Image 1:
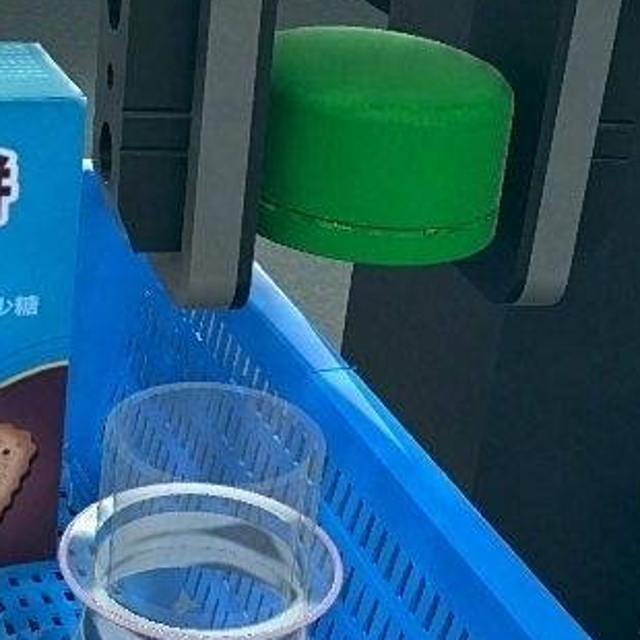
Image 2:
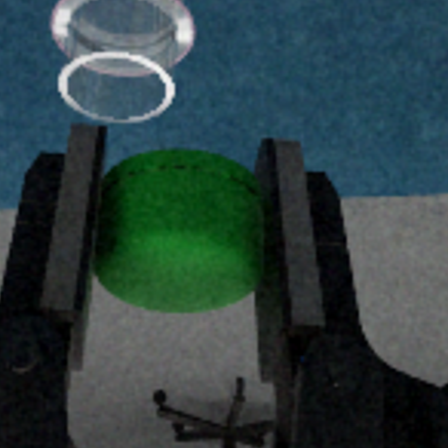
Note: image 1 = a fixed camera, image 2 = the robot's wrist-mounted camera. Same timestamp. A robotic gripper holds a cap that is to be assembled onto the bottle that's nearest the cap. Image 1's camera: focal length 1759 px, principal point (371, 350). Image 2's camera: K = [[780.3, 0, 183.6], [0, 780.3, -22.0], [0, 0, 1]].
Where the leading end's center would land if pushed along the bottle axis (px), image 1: (329, 414)
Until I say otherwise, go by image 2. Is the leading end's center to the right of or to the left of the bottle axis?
Right
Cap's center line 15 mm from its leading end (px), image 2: (178, 270)
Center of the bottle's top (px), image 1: (216, 434)
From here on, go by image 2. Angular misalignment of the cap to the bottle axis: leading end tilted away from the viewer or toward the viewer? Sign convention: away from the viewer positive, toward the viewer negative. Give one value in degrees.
1.0
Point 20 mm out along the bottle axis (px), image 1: (234, 273)
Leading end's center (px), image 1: (358, 210)
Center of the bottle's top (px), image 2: (116, 89)
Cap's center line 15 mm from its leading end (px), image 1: (376, 80)
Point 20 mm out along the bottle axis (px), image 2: (106, 170)
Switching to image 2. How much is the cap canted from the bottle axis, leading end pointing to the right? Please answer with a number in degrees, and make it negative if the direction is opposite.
-0.3
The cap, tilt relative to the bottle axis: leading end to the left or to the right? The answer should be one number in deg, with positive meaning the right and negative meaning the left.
-0.3
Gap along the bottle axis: 25.8 mm
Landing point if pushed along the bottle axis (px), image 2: (184, 85)
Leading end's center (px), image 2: (180, 194)
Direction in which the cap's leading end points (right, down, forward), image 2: [0.02, -0.69, 0.72]
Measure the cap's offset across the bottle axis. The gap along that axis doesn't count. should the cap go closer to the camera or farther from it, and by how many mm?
farther from the camera, 3.2 mm
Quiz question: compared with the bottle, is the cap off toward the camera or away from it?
Toward it
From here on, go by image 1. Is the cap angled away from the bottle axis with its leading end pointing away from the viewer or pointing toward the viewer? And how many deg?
Toward, 1.0°
